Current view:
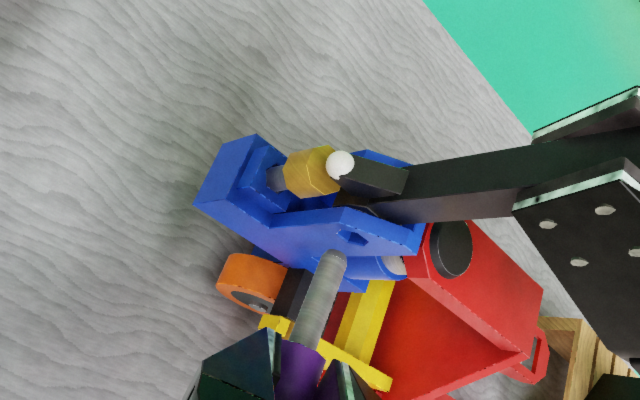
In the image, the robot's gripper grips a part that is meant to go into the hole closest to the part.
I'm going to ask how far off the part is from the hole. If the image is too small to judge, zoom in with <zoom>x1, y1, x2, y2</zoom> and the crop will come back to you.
<zoom>280, 210, 440, 370</zoom>
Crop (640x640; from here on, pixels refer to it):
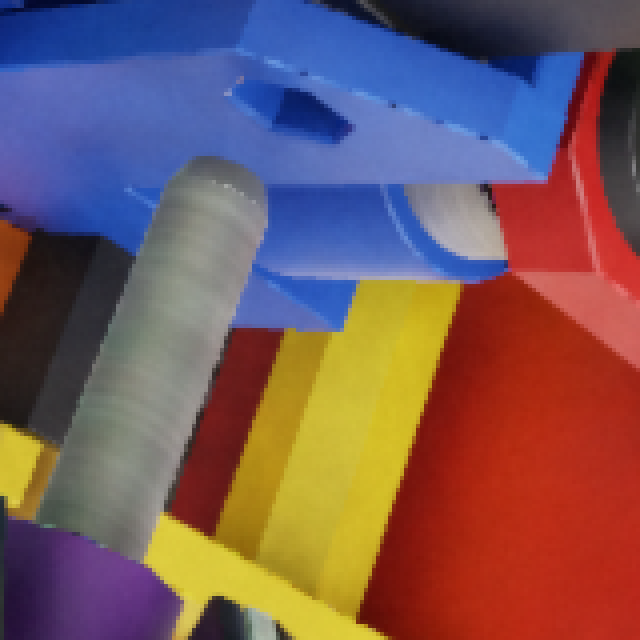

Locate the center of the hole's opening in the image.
(289, 111)

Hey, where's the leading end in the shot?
(227, 175)

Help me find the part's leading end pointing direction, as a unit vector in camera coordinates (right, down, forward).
[0.34, -0.82, 0.46]

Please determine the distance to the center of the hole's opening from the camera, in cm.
17.1 cm

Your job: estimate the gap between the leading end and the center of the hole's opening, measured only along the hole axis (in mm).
6.6

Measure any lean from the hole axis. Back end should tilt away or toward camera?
away

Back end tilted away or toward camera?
toward

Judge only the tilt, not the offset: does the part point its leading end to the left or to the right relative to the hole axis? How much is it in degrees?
0 degrees

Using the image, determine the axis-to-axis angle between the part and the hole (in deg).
5
